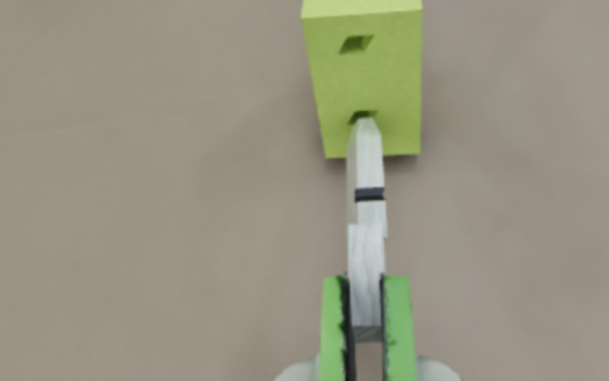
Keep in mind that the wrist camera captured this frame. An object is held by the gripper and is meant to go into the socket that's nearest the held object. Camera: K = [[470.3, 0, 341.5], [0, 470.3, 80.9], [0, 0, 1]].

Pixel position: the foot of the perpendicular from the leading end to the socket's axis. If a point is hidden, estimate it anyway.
(362,126)

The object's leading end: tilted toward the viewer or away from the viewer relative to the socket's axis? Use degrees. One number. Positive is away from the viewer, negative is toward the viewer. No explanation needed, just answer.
-3

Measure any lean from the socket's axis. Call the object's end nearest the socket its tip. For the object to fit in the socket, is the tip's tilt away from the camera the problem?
No

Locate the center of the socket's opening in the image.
(362,117)

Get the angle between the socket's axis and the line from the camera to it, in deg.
44°

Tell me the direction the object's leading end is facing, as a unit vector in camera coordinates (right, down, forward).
[0.01, -0.68, 0.74]

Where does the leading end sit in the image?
(363,121)

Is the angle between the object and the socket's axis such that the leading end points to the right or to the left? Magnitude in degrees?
0°

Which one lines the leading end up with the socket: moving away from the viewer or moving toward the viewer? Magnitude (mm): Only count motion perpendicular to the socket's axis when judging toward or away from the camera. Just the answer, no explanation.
Away, 3.4 mm

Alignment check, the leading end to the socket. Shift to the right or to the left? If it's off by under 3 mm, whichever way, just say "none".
none

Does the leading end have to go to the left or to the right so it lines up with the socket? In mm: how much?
Left, 0.3 mm

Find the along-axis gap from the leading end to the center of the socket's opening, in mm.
5.7 mm

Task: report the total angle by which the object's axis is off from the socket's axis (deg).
3°
